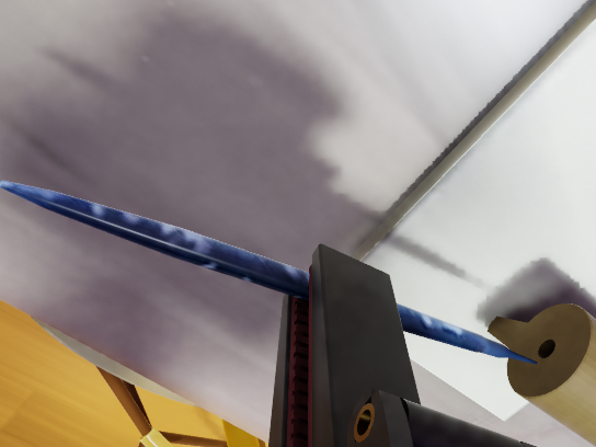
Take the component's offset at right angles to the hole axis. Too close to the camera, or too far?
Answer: Too close.
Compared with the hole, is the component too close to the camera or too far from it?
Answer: Too close
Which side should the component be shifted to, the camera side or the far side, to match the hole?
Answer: The far side, 3.0 mm.
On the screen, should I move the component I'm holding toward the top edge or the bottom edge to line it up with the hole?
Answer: top
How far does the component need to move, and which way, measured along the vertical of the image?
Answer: 6.1 mm toward the top
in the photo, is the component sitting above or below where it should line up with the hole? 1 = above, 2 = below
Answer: 2
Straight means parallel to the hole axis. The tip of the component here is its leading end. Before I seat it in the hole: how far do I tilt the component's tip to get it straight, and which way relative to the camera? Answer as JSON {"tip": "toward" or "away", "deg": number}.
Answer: {"tip": "toward", "deg": 7}
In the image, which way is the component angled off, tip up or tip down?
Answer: Tip up
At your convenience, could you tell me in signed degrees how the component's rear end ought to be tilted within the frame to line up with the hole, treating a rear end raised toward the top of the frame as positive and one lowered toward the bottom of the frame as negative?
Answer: +13°
